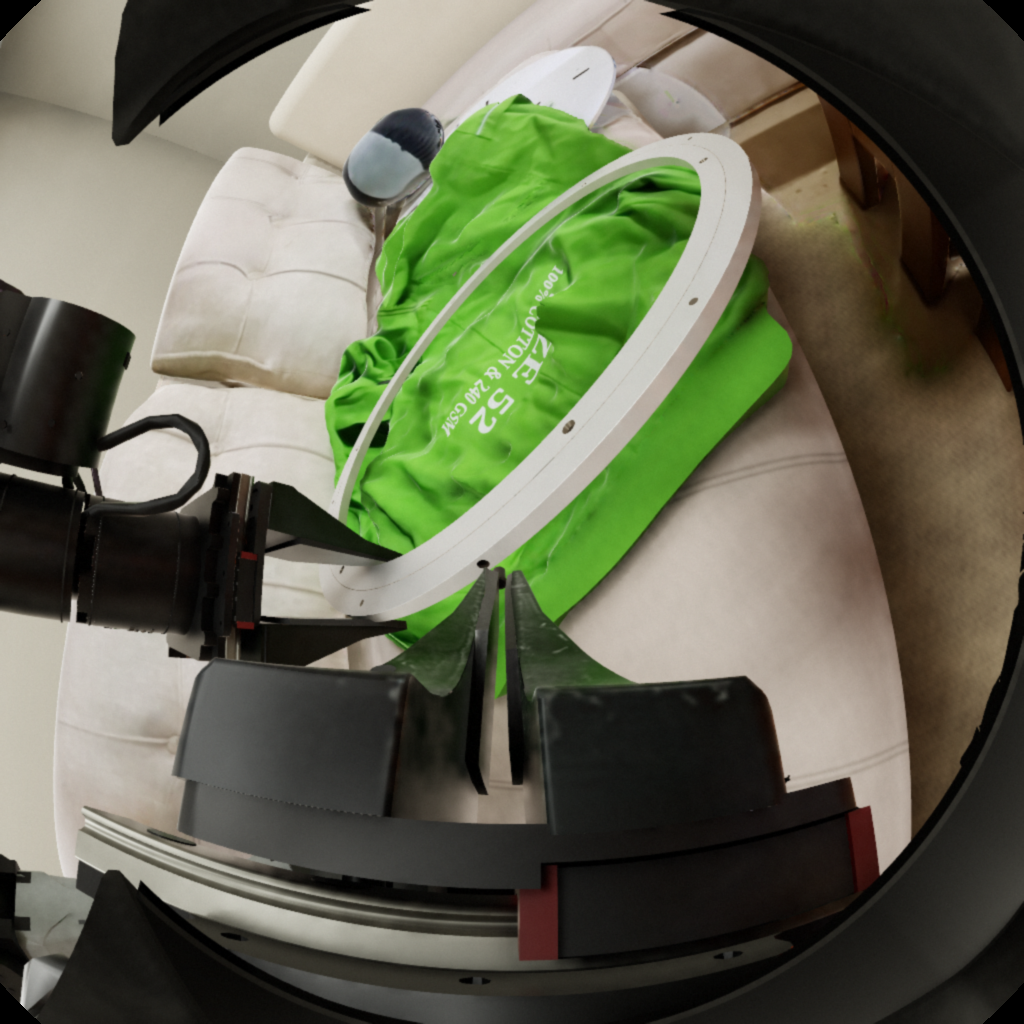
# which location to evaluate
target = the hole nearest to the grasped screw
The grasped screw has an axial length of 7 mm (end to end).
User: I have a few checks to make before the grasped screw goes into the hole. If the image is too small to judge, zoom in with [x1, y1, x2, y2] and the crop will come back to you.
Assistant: [460, 520, 560, 620]
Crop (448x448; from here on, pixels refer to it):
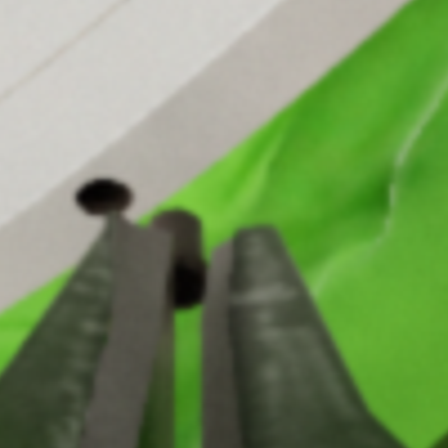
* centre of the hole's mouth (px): (104, 198)
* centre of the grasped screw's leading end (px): (175, 230)
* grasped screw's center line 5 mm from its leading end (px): (177, 271)
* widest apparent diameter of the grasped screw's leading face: 56 px
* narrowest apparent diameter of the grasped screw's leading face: 45 px
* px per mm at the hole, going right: 13.1
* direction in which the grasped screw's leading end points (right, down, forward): [-0.05, -0.49, 0.87]
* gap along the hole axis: 5.5 mm
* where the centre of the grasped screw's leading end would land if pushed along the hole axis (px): (173, 174)
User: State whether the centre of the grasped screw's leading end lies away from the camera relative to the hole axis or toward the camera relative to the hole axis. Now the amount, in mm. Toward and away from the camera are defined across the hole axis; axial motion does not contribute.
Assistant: toward, 2.6 mm
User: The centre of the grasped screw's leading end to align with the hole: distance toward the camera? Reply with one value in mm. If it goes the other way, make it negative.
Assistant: -2.6
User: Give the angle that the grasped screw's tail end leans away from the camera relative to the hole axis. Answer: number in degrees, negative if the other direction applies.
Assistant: -14
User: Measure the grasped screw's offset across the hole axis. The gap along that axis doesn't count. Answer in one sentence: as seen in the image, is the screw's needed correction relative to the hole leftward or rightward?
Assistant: Its needed correction is leftward.
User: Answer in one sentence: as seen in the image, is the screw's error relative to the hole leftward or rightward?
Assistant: Its error is rightward.
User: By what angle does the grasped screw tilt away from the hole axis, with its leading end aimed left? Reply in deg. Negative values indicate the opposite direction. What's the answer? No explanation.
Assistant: 0
